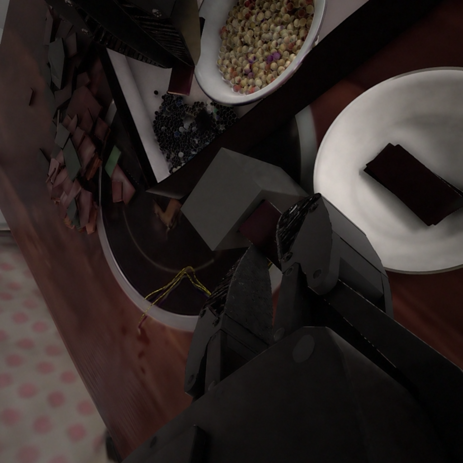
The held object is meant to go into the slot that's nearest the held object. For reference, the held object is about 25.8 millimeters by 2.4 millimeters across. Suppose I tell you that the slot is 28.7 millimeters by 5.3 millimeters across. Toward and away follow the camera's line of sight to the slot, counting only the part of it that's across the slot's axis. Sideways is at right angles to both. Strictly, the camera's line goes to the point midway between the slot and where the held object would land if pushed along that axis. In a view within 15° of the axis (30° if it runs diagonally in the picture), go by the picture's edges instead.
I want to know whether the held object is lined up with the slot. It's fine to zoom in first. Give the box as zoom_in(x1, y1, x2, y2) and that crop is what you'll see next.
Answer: zoom_in(220, 150, 320, 250)
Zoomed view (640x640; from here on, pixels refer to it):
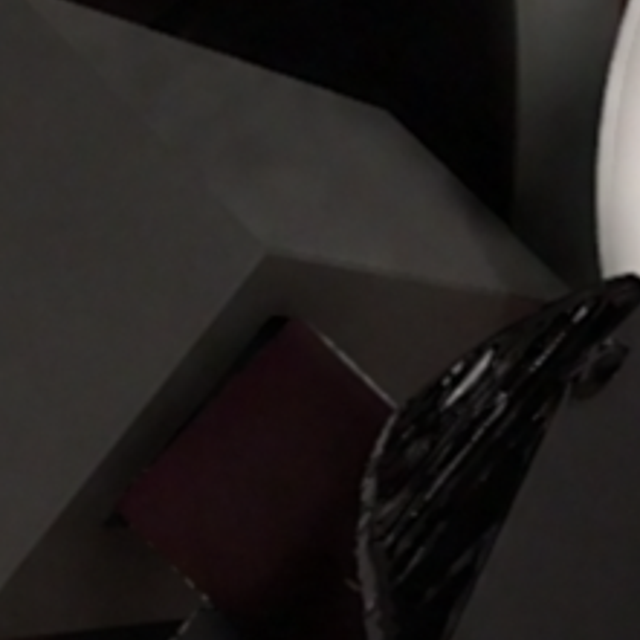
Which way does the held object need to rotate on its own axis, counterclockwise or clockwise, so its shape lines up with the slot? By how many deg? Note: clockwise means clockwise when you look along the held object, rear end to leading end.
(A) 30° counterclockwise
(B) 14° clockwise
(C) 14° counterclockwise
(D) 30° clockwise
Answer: C
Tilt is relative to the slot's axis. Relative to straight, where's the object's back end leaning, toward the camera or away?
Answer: It's leaning away from the camera.
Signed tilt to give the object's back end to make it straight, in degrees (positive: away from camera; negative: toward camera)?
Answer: -18°
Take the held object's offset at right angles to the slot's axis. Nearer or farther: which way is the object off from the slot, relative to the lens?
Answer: Nearer
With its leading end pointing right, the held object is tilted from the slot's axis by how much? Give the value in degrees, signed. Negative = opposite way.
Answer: -4
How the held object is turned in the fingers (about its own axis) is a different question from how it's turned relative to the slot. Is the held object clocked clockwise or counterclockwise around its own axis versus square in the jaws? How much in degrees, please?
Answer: Clockwise, 11°
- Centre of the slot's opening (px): (196, 425)
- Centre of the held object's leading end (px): (202, 409)
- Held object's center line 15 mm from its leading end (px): (315, 518)
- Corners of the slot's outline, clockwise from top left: (271, 314), (298, 318), (127, 527), (98, 528)
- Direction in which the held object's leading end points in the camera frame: [-0.71, -0.70, 0.10]
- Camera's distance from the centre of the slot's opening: 19.1 cm
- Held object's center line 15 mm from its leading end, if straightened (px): (301, 519)
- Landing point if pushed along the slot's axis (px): (191, 397)
